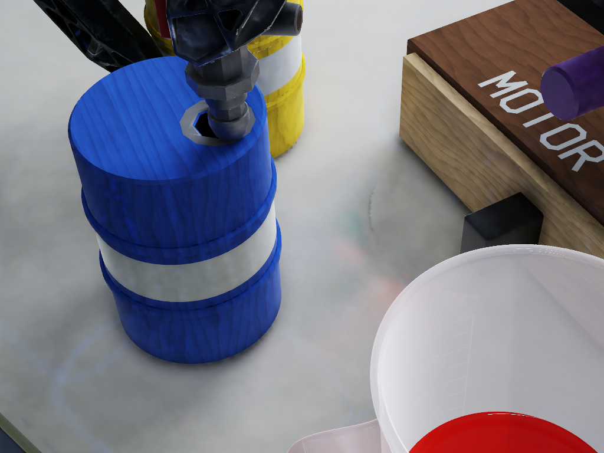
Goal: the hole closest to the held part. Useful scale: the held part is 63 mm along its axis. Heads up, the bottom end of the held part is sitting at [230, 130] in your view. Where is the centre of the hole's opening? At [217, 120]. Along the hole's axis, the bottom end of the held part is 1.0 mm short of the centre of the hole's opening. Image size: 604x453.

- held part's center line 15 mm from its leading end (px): [225, 90]
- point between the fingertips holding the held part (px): [200, 40]
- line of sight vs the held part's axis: 50 degrees
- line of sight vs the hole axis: 50 degrees
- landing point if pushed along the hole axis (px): [230, 133]
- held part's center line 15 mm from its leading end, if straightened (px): [225, 90]
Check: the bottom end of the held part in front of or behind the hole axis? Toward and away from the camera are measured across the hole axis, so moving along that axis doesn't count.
in front
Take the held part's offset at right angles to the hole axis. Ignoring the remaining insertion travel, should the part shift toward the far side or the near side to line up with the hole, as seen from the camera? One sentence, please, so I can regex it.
It should shift toward the far side.
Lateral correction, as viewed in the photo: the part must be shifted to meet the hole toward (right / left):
Left
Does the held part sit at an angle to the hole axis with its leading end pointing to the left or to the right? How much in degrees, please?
1 degree right
